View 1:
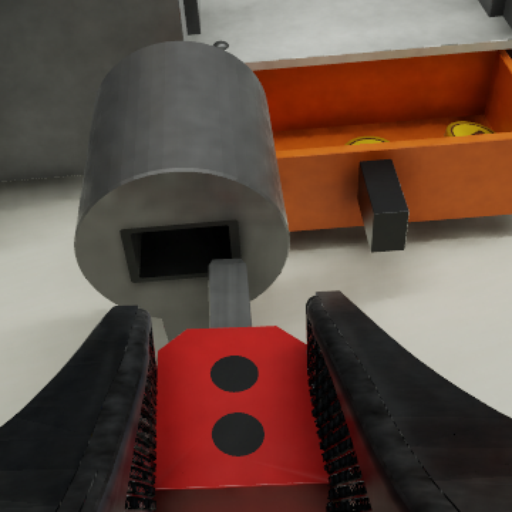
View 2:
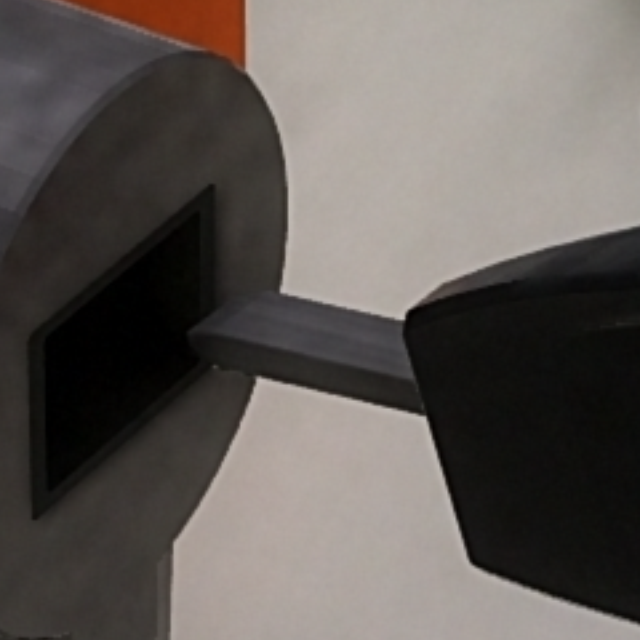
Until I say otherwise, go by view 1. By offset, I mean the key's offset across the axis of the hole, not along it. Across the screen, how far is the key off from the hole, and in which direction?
9.3 mm to the right
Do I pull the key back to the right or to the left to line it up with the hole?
left
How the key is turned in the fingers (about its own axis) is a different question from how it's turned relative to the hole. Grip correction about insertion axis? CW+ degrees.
-1.7°
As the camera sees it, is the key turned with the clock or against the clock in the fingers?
with
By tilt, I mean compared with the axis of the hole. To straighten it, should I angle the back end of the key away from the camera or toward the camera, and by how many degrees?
Away from the camera, 8.1 degrees
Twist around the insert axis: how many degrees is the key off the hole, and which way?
3.1°, clockwise
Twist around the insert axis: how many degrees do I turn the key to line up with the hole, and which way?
3.1°, counterclockwise
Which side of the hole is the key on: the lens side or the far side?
the far side
